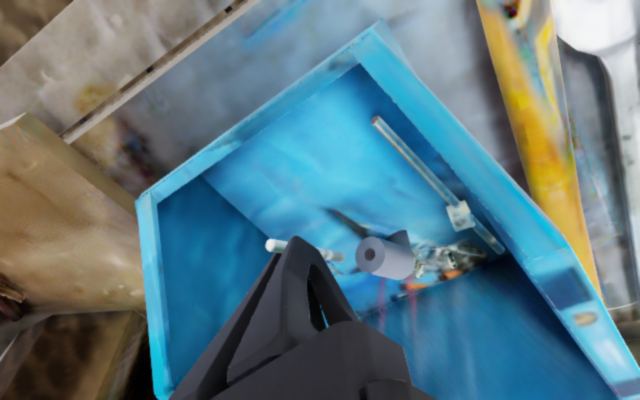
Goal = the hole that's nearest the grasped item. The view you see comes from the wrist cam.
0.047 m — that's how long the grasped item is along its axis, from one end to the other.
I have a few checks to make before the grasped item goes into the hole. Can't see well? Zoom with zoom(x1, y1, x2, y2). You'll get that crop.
zoom(290, 200, 390, 300)
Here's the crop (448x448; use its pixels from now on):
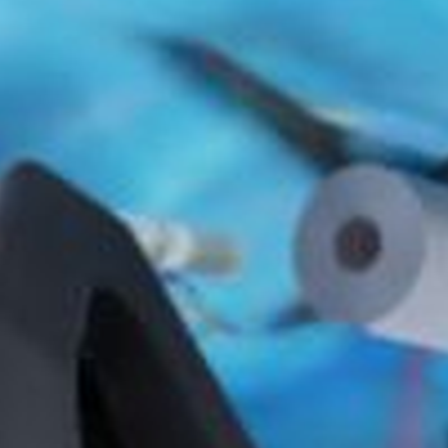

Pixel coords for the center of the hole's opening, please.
[358, 244]

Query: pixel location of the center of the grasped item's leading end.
[228, 257]

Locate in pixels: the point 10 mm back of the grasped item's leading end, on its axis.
[170, 247]

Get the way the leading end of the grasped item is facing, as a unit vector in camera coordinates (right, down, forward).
[0.63, 0.20, 0.75]

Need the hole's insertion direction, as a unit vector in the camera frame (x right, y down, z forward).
[0.65, 0.25, 0.71]

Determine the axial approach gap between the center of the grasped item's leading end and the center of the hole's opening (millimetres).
18.8 mm

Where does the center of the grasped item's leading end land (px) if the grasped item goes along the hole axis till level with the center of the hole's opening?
[332, 283]

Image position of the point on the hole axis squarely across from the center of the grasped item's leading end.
[255, 215]

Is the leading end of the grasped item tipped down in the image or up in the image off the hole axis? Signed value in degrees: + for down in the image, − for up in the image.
-3

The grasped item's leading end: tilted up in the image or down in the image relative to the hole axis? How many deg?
up, 3 deg

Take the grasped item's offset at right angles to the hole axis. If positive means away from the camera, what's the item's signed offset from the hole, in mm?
+2.0 mm

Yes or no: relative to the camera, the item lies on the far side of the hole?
Yes
